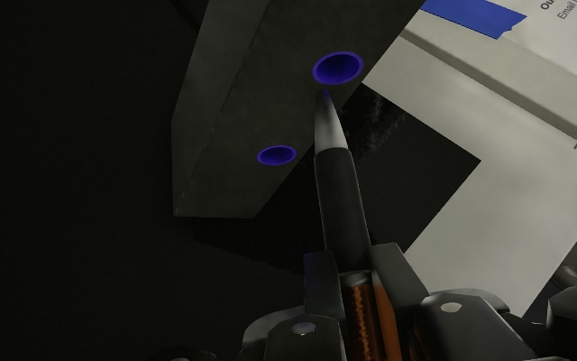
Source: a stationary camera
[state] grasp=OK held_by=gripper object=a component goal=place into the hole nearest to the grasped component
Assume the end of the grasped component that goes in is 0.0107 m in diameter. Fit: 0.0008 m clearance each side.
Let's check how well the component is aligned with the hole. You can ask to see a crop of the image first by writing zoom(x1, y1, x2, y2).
zoom(220, 20, 440, 240)
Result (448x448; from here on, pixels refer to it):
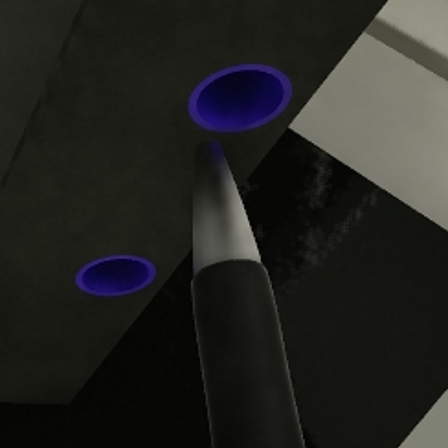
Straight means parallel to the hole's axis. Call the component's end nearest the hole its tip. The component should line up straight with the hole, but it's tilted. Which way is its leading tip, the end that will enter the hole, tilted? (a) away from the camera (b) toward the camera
b
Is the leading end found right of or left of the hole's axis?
Left
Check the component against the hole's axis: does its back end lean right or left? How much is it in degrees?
1° left
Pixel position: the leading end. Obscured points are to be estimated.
(207, 146)
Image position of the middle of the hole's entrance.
(240, 99)
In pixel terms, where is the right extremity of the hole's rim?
(284, 90)
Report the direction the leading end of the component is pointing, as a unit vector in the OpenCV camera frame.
[-0.12, -0.93, 0.34]
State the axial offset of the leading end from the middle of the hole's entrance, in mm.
6.6
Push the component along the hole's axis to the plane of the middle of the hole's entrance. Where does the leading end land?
(200, 108)
